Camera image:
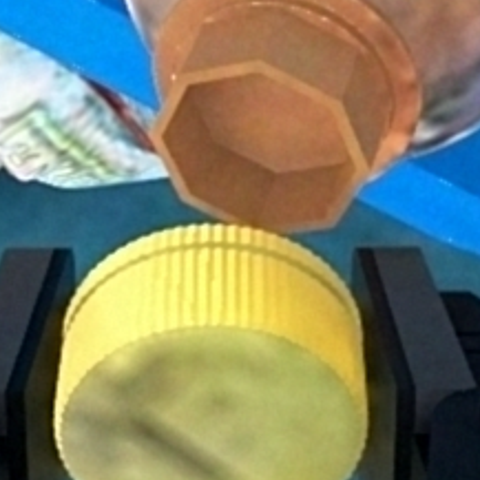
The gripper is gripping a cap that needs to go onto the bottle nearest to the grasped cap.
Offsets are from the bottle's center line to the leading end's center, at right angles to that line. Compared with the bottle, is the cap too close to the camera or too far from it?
Too far
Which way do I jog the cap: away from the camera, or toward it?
toward
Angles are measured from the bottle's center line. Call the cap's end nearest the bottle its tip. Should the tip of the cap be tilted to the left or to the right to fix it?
The tip should be tilted to the right.
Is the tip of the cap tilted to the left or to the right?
The tip is tilted to the left.
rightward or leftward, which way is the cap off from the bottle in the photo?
rightward
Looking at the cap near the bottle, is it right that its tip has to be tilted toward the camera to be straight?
Yes
